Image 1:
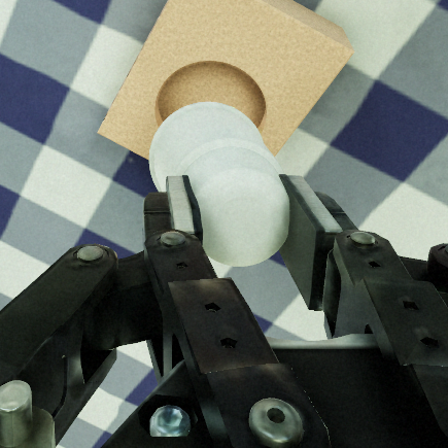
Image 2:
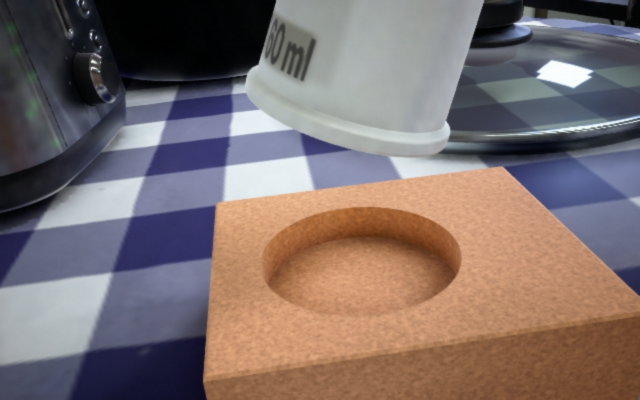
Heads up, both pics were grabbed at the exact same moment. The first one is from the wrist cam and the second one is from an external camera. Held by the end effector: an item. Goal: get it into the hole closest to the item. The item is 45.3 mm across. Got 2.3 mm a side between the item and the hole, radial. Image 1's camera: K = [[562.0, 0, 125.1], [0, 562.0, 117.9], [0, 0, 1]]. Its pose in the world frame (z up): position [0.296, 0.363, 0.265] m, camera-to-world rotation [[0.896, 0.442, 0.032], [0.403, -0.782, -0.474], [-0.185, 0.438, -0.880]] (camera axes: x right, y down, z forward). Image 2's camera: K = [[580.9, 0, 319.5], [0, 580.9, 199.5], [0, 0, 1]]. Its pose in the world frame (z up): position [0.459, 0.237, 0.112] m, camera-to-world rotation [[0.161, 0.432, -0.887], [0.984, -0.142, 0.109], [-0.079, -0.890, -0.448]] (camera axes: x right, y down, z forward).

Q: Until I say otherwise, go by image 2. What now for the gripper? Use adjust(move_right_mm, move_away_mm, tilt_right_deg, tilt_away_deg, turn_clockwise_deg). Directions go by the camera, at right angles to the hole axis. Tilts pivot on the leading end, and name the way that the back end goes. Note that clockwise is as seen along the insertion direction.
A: adjust(1.2, 1.8, -20, -1, 0)
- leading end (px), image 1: (206, 158)
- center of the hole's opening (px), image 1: (209, 112)
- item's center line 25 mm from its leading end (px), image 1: (216, 175)
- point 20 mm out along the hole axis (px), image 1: (207, 133)
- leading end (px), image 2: (346, 113)
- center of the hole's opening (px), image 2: (359, 253)
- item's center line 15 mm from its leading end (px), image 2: (366, 46)
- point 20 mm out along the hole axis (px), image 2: (355, 181)
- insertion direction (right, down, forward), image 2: [0.08, 0.89, 0.45]
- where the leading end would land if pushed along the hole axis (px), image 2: (354, 257)
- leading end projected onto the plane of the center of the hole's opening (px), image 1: (211, 117)
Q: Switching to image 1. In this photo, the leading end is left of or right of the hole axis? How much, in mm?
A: 0.9 mm right
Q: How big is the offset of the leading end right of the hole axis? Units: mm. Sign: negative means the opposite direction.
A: 0.9
